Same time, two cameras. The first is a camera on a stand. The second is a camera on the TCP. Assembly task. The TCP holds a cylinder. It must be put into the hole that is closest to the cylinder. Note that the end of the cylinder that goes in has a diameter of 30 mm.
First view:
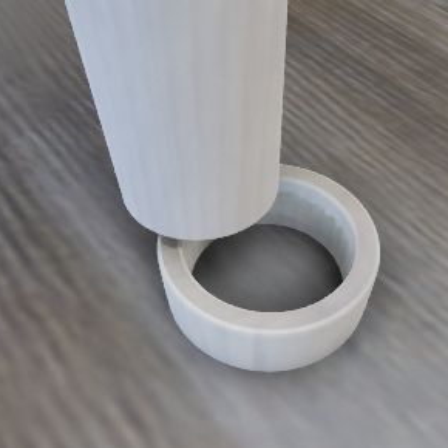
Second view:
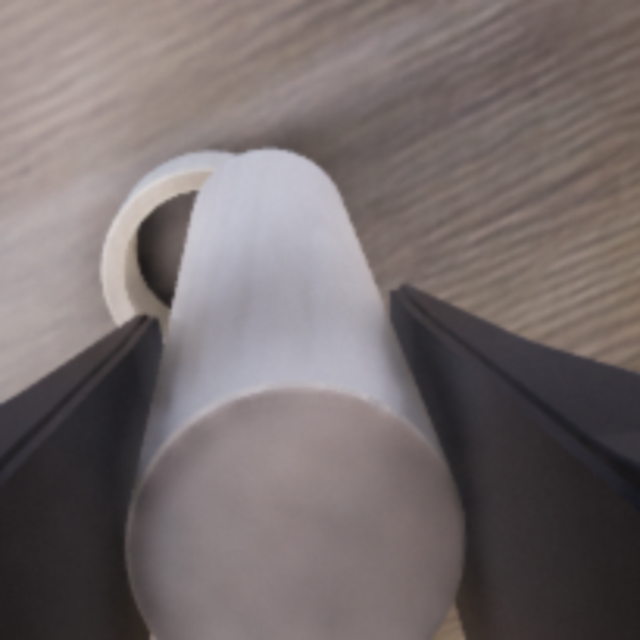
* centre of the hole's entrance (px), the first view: x=268, y=236
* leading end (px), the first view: x=201, y=182
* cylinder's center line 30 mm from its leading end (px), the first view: x=183, y=24
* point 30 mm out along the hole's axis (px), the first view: x=274, y=95
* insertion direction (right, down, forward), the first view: [-0.02, 0.58, 0.81]
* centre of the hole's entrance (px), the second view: x=205, y=271
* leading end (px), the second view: x=268, y=225
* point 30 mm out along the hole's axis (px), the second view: x=191, y=338
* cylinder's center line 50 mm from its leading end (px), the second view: x=277, y=340
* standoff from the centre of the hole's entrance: 4.0 mm
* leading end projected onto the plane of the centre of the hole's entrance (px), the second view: x=268, y=219
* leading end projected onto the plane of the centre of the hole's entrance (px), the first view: x=202, y=197
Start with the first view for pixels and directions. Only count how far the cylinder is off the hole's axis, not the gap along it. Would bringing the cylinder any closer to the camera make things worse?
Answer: No
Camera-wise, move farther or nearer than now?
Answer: Nearer
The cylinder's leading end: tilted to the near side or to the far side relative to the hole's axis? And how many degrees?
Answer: near side, 2°
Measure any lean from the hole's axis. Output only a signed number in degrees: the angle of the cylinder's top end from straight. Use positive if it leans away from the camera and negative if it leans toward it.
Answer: 2
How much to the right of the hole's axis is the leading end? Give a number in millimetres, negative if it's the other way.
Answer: -12.5
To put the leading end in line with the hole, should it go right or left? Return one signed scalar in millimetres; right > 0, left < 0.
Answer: 12.5
